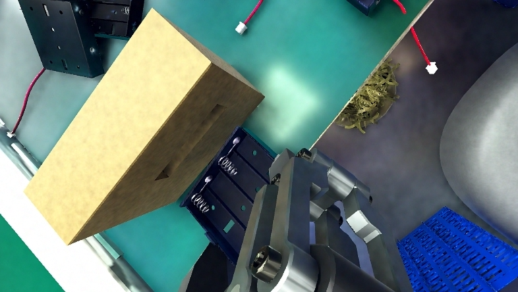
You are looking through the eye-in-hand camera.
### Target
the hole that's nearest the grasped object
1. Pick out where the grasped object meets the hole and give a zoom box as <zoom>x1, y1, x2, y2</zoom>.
<zoom>110, 70, 270, 230</zoom>
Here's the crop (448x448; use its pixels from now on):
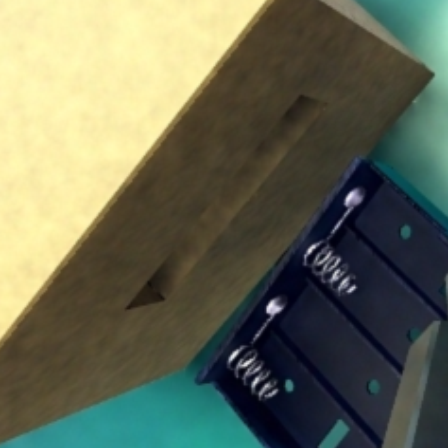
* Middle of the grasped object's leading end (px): [290, 270]
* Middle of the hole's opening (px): [227, 205]
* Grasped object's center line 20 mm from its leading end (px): [348, 332]
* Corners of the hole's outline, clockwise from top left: [300, 94], [328, 103], [164, 300], [123, 310]
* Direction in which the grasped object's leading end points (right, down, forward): [-0.68, -0.62, 0.39]
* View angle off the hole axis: 70°
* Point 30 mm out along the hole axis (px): [319, 298]
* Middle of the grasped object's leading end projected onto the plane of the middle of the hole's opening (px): [225, 206]
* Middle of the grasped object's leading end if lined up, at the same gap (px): [291, 270]
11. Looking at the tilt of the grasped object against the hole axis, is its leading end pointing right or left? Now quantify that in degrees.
Right, 1°
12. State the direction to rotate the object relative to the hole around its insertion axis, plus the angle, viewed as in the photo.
clockwise, 2°
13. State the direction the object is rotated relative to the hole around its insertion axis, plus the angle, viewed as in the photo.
counterclockwise, 2°
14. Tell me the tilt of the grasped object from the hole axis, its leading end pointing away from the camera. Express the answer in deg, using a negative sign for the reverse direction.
+13
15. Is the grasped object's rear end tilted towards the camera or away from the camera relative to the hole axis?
Towards
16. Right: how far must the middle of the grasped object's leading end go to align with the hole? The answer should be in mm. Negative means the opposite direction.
+0.3
